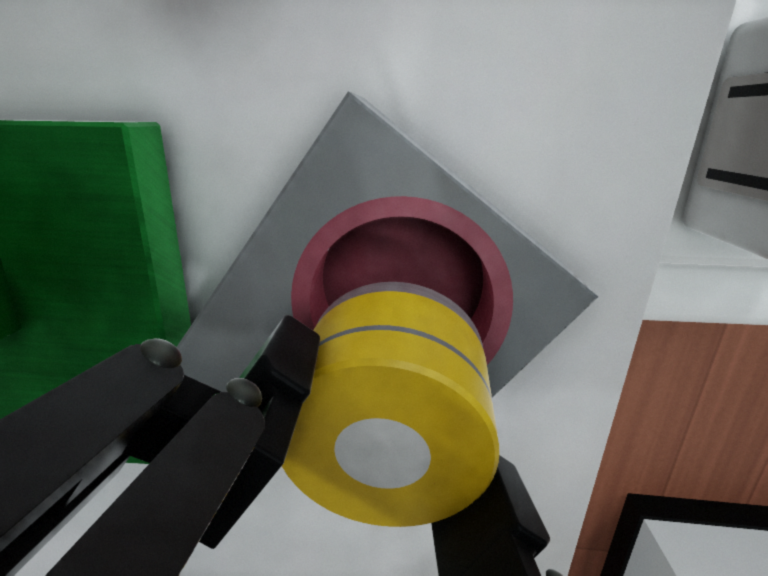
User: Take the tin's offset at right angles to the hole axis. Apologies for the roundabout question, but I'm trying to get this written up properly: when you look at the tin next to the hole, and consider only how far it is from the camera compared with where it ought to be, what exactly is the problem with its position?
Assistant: It's too far from the camera

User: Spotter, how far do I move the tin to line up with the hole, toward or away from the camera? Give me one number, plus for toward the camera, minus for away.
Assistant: +8.8 mm

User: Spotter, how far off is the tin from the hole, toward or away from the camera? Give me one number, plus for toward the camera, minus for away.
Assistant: -8.8 mm

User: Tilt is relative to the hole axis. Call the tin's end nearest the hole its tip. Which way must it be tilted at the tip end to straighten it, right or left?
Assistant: left

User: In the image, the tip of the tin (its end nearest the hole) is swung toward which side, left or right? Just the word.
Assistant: right

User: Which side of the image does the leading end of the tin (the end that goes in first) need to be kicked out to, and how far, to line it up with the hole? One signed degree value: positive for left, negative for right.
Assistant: 3°

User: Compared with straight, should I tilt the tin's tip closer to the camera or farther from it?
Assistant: Farther from the camera.

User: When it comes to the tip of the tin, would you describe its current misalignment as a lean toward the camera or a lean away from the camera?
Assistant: Toward
